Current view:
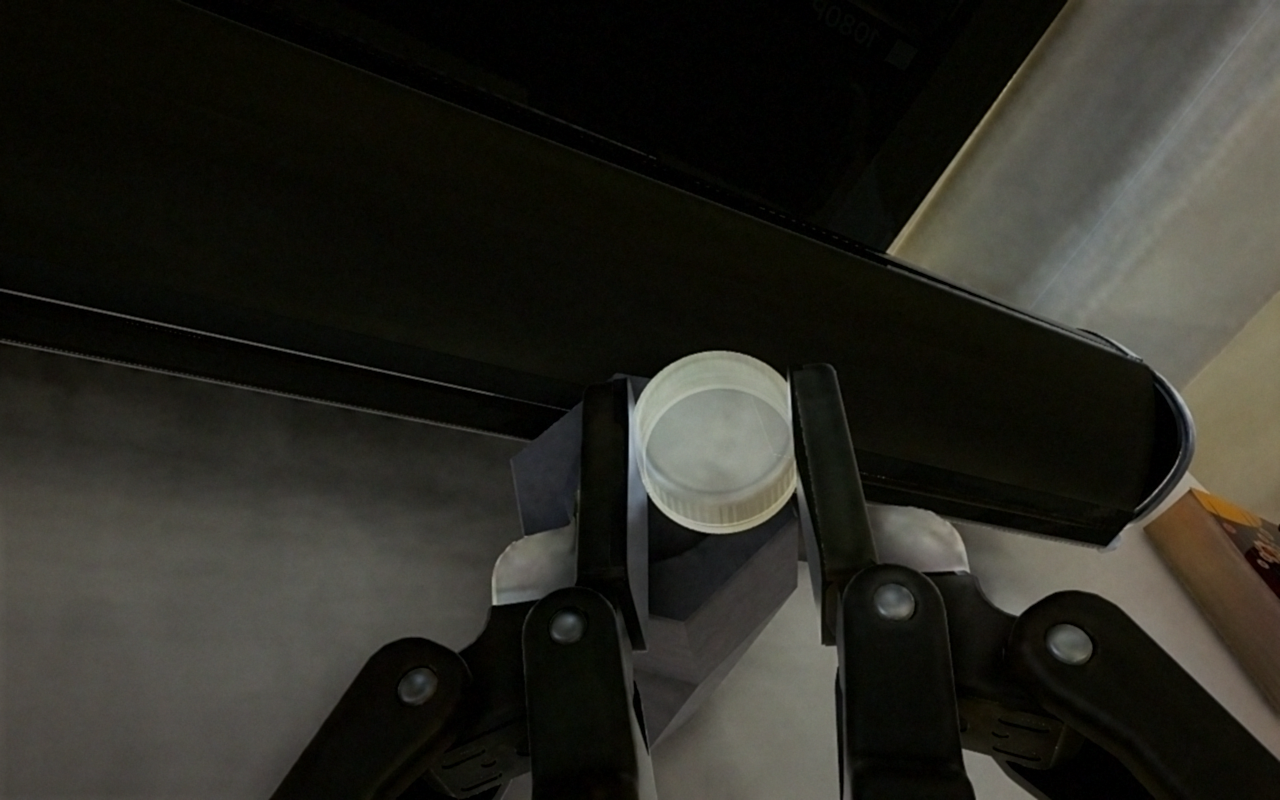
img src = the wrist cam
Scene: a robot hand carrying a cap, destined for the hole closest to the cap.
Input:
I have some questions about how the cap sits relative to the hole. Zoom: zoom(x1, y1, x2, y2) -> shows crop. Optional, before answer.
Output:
zoom(450, 230, 940, 720)
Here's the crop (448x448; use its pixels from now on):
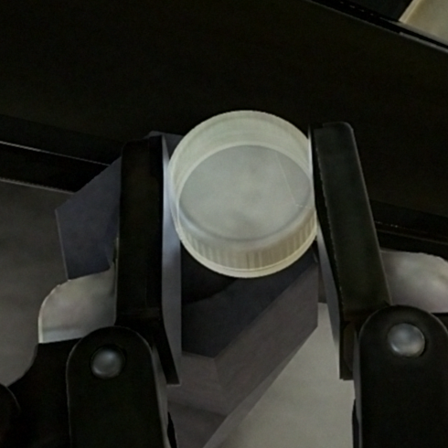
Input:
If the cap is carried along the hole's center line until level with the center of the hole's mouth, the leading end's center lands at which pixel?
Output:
(248, 223)
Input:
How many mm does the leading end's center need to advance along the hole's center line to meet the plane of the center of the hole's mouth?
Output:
6 mm
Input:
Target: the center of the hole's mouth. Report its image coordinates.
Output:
(180, 233)
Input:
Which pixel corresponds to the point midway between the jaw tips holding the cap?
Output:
(238, 166)
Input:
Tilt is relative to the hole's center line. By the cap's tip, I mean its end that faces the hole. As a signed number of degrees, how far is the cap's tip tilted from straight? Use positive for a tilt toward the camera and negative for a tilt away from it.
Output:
-9°
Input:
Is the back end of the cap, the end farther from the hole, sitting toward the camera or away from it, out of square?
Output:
Toward the camera
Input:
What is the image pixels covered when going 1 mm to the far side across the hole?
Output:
4.6
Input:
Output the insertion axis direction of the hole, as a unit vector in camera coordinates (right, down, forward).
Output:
[0.13, 0.58, 0.80]
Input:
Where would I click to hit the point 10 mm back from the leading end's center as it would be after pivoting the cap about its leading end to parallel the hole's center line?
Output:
(243, 175)
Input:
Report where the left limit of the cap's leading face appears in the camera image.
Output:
(174, 220)
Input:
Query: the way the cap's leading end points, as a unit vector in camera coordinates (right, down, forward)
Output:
[0.13, 0.44, 0.89]
